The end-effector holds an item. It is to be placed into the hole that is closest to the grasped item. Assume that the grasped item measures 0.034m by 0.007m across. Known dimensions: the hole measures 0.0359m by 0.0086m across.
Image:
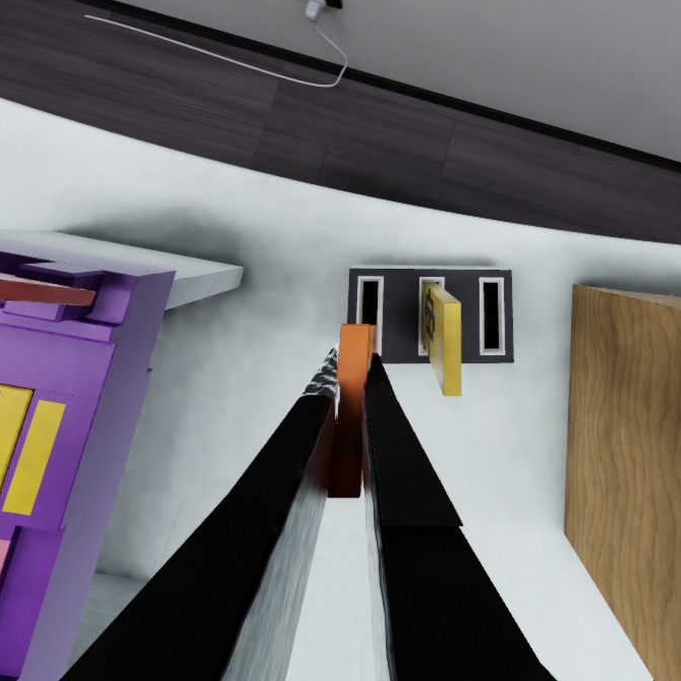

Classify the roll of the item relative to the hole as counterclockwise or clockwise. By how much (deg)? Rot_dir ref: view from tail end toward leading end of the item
clockwise, 1°

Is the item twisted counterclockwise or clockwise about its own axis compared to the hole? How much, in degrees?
clockwise, 1°

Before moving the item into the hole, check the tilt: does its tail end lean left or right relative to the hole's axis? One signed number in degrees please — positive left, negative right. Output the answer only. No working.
0

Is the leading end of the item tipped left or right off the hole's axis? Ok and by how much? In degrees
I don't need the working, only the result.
0°

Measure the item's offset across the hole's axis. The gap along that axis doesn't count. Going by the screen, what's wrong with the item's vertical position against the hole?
It's low

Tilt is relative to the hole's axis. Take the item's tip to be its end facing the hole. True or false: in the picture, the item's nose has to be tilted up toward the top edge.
True

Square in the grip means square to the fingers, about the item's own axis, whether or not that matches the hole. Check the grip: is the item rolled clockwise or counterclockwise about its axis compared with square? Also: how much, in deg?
clockwise, 1°

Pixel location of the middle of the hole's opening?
(369, 315)

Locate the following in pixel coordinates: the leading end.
(368, 365)

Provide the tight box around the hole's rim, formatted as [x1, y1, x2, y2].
[358, 279, 380, 352]

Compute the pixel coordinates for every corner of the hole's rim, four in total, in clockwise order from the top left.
(361, 279), (380, 279), (378, 352), (358, 352)

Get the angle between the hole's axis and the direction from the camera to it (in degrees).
10°

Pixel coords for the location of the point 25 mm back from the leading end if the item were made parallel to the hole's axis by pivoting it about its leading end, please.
(365, 385)

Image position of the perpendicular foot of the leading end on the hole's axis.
(366, 330)

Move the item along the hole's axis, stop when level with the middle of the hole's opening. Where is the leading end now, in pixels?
(370, 343)
